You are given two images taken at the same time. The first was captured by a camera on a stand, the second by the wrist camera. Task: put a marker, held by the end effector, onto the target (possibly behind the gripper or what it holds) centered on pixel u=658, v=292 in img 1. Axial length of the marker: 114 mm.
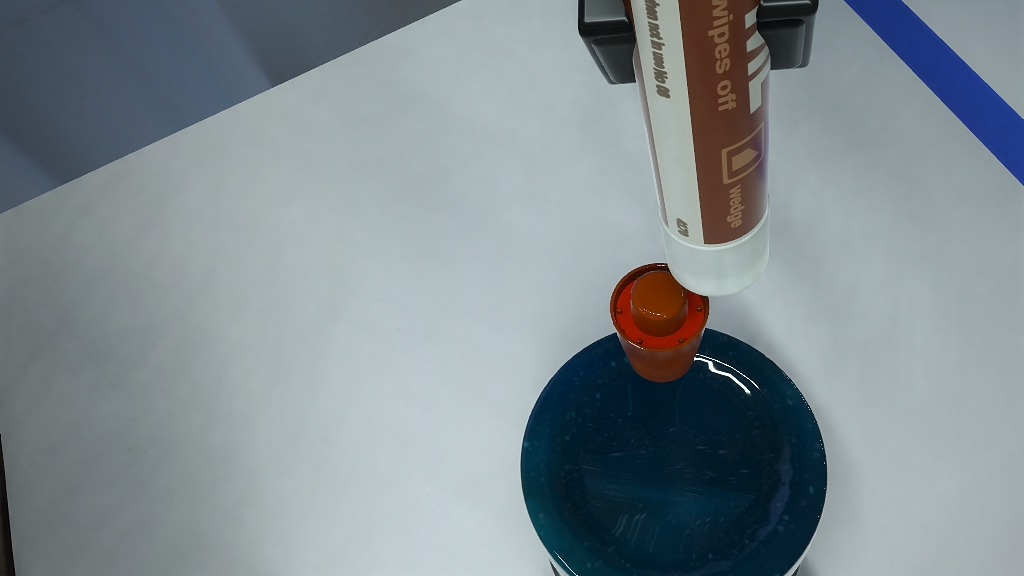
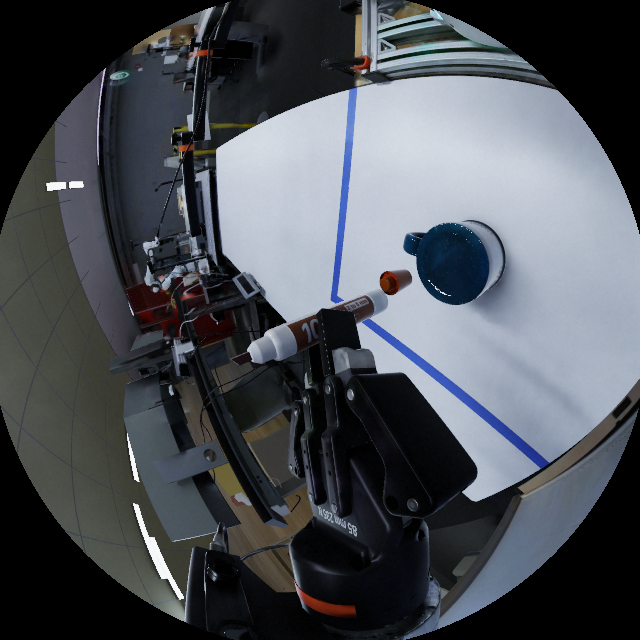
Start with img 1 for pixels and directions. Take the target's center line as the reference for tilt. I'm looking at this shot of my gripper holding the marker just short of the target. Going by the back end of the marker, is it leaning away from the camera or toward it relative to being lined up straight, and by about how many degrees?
Away from the camera, 2.4°
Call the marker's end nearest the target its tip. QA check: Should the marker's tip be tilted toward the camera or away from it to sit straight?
The tip should be tilted 2.4° away from the camera.
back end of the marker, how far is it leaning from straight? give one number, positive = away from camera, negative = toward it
+2.4°
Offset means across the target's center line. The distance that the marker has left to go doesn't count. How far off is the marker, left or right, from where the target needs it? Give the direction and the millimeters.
10.4 mm right
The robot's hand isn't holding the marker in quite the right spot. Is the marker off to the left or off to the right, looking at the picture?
It's off to the right.
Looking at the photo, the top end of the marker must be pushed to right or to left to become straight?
right
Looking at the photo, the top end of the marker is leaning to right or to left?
left
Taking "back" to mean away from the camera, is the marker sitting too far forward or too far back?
too far back
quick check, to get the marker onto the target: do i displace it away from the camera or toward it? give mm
toward the camera, 6.4 mm
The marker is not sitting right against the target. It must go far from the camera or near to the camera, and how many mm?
Near to the camera, by 6.4 mm.
